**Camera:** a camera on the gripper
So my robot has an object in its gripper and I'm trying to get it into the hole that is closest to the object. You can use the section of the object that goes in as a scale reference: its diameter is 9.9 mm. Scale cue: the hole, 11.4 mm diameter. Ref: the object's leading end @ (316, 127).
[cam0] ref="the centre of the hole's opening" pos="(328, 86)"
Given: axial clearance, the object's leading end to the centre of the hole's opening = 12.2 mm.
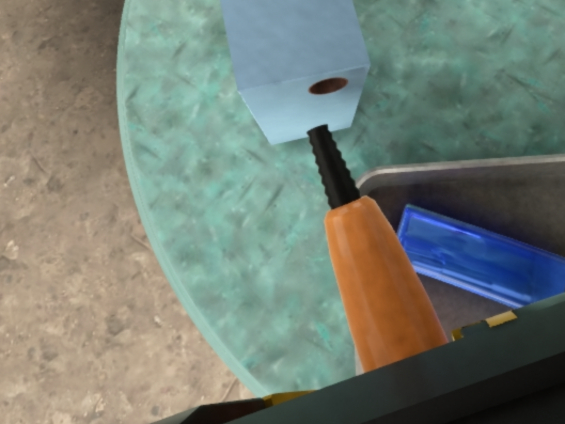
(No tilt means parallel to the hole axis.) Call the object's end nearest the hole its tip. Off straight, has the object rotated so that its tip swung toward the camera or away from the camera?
Toward the camera
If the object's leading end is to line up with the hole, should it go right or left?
right
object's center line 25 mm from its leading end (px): (348, 208)
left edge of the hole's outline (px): (309, 90)
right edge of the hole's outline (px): (346, 82)
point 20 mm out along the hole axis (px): (344, 148)
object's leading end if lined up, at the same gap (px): (337, 123)
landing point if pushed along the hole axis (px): (307, 89)
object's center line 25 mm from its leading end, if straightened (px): (337, 212)
